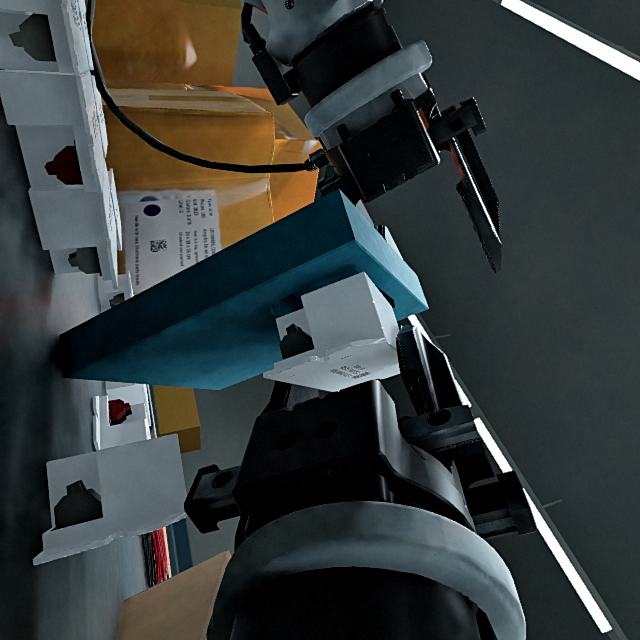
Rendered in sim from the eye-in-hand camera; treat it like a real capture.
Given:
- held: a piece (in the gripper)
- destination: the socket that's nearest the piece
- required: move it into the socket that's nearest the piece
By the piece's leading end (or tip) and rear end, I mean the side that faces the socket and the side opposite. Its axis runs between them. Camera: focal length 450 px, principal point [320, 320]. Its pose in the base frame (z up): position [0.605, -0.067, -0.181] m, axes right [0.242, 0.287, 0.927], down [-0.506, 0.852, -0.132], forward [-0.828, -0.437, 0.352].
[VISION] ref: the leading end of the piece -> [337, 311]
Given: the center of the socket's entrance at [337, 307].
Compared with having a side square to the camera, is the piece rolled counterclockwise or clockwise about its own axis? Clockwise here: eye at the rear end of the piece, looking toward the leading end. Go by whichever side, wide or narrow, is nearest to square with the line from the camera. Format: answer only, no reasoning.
Counterclockwise
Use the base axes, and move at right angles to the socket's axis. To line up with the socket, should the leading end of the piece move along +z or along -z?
+z
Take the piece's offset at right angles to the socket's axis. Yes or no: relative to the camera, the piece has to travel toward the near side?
No
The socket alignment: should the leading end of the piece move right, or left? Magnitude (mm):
Right, 0.4 mm
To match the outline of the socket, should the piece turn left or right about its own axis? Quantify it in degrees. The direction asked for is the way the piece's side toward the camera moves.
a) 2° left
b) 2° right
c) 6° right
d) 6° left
d
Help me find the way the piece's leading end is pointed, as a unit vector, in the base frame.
[0.15, -0.99, -0.02]
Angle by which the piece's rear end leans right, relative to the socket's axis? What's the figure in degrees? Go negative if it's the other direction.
+1
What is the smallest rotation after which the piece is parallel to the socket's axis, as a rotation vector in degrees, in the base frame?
[-1, 0, -1]
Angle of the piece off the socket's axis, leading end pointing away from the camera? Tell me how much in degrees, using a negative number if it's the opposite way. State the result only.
-1
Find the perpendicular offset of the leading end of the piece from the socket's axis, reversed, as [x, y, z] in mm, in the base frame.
[-5.2, -0.7, 2.9]
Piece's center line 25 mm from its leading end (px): [354, 370]
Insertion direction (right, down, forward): [-0.25, -0.91, 0.32]
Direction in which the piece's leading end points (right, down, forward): [-0.26, -0.92, 0.30]
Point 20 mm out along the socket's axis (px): [350, 352]
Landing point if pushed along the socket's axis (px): [334, 303]
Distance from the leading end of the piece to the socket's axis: 6.0 mm
